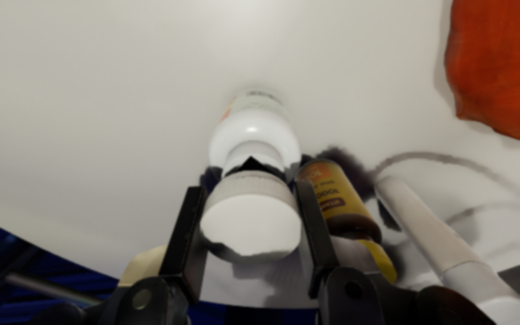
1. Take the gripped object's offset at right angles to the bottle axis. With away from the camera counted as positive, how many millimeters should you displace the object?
-3.2 mm
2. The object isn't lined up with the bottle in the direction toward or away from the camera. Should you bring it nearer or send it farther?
Nearer
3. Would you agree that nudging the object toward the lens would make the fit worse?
No
